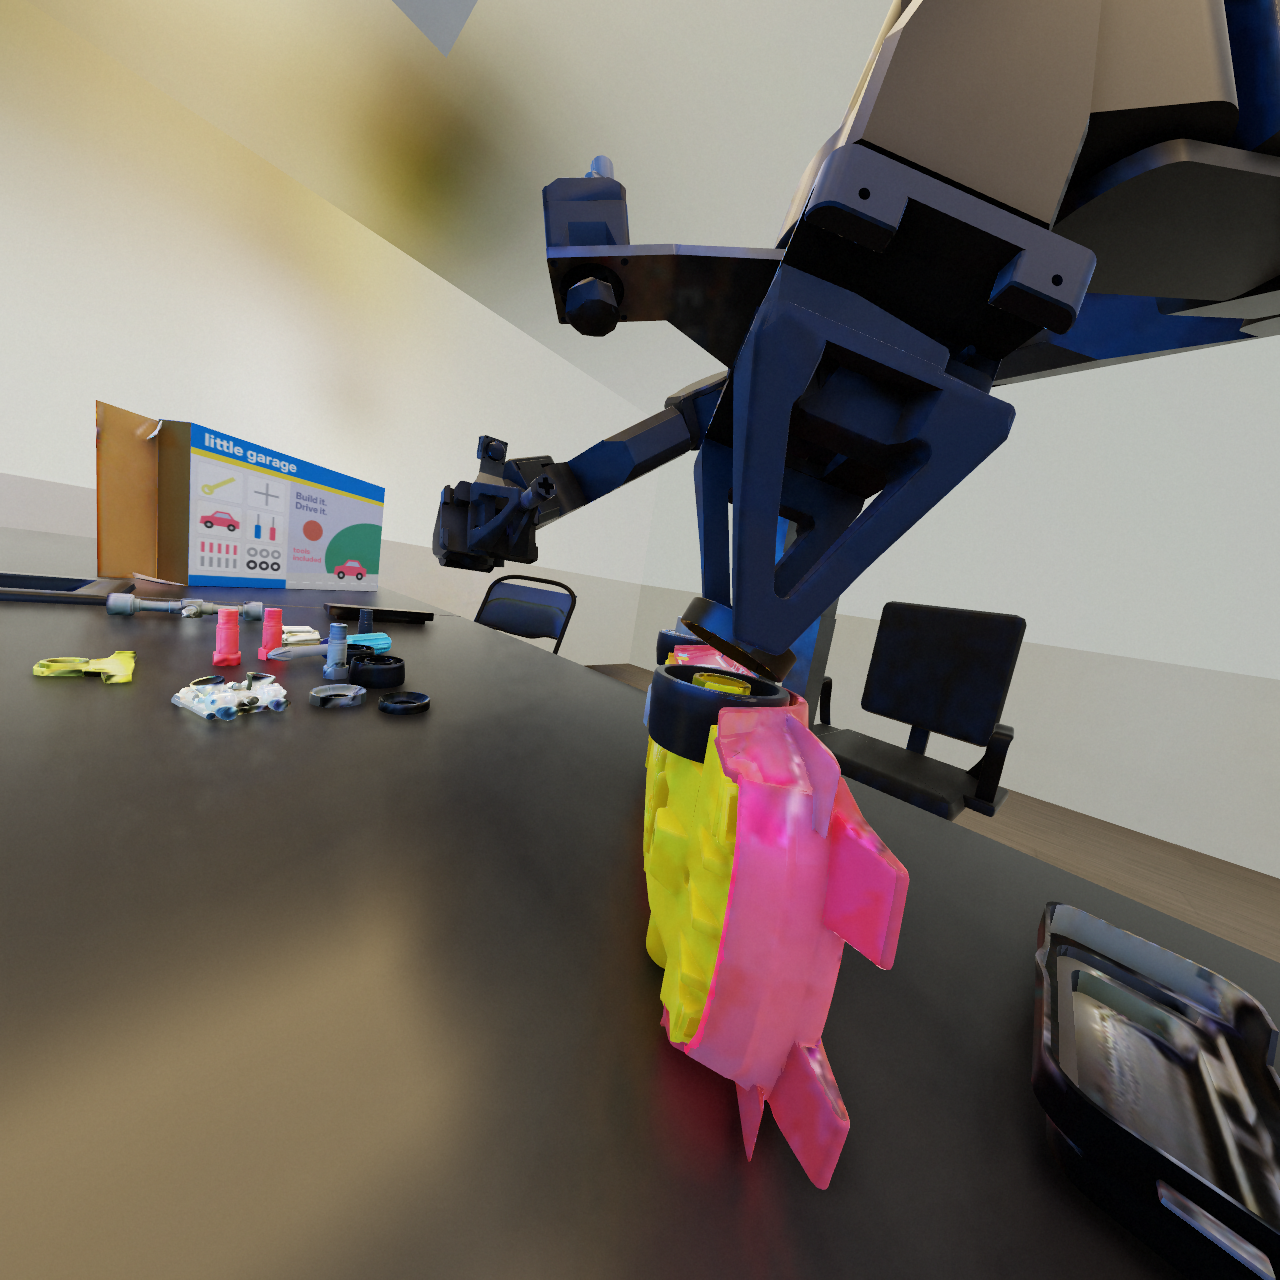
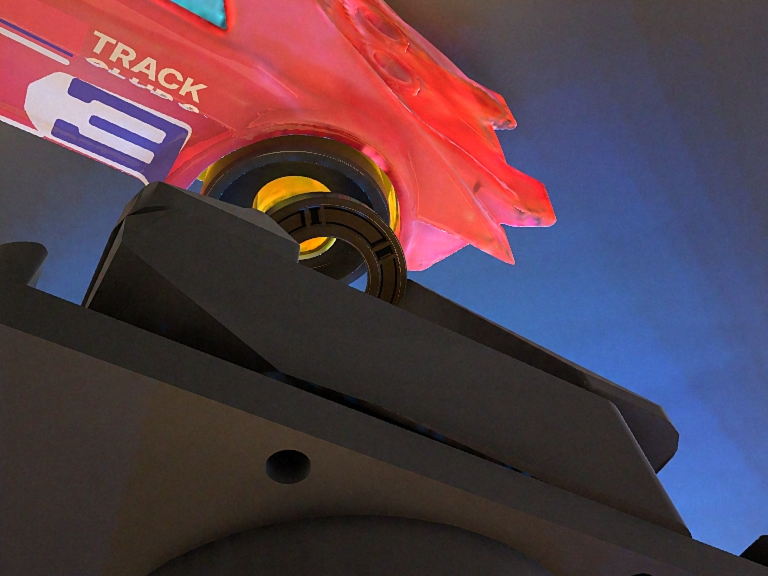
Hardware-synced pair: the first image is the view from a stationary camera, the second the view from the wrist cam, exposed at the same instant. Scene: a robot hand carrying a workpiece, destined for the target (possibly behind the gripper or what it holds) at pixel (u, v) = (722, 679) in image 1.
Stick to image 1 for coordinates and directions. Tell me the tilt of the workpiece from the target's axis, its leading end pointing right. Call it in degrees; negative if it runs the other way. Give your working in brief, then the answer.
Leading end at [728, 651]
10 mm back along its center line: [745, 625]
If it were straight, that would be at [734, 621]
The difference has a component of 11.5 px right
At about 3.11 px/mm, that's 11.5 / 3.11 = 3.7 mm
Its rear end leans asin(3.7 / 10) = 22° that way, so its leading end points left
Answer: -22
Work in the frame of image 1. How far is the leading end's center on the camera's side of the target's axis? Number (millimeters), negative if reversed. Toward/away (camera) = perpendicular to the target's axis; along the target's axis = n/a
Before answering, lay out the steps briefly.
Image 1: leading end at [728, 651], target at [722, 679]
Image 2: leading end at [319, 271], target at [298, 229]
Let g be the gap along the axis, d the offset away from image 1's camera, and s the offset to the right in image 1
s ≈ 0.4 mm
In image 1 it looks 9.8 mm out along the axis: 0.98 g + 0.18 d = 9.8
In image 2 it looks 4.9 mm across the axis (right is positive): -0.75 d + 0.66 s = 4.9
Solving: g = 11.1 mm, d = -6.2 mm
Answer: 6.2
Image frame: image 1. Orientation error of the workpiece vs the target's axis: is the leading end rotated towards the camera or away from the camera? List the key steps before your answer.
If it were straight, the workpiece would be seen about 84° from end-on
It's seen about 97° from end-on
Its rear end leans 97 - 84 = 13° away from the camera, so its leading end points towards the camera
Answer: towards
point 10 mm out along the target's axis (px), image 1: [727, 651]
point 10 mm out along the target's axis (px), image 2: [298, 256]
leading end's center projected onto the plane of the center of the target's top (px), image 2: [318, 241]
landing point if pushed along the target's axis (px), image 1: [722, 683]
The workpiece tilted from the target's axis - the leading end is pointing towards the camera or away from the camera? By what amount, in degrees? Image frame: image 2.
away, 25°
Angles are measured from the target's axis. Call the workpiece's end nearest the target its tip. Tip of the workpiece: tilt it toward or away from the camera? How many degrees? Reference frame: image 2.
Toward, 25°
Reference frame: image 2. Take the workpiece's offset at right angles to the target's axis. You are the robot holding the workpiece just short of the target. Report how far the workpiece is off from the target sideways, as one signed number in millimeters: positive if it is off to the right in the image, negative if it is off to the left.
+4.8 mm
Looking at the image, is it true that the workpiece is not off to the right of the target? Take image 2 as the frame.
No
